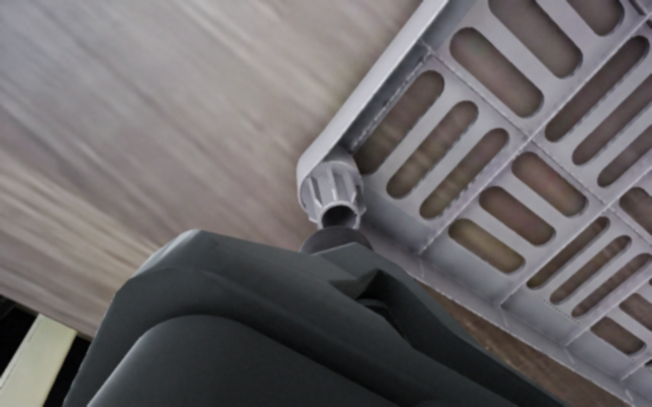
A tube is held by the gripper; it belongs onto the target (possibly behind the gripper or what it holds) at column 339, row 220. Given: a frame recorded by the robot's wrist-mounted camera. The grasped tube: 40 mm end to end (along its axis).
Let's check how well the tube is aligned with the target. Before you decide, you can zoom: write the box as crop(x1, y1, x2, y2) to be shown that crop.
crop(230, 160, 390, 320)
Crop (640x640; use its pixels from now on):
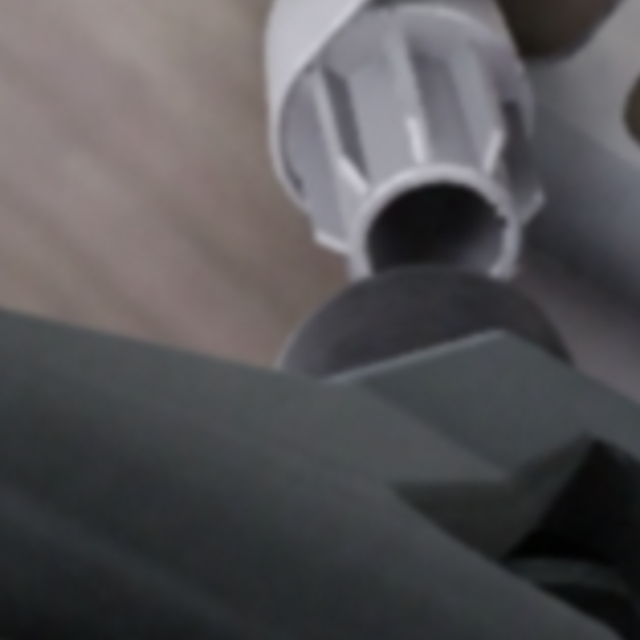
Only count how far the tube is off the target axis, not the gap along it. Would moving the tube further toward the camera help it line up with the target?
Yes
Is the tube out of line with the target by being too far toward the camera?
No
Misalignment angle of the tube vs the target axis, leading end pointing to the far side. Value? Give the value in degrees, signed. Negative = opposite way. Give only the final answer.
5
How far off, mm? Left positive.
4.4 mm
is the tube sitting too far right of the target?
no
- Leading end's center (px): (419, 390)
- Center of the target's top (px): (438, 243)
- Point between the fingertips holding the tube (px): (475, 589)
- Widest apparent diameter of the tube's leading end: 302 px
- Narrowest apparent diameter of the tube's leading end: 257 px
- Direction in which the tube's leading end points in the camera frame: [-0.11, -0.41, 0.91]
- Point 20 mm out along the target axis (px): (481, 388)
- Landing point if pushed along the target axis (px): (393, 282)
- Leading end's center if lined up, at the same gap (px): (469, 349)
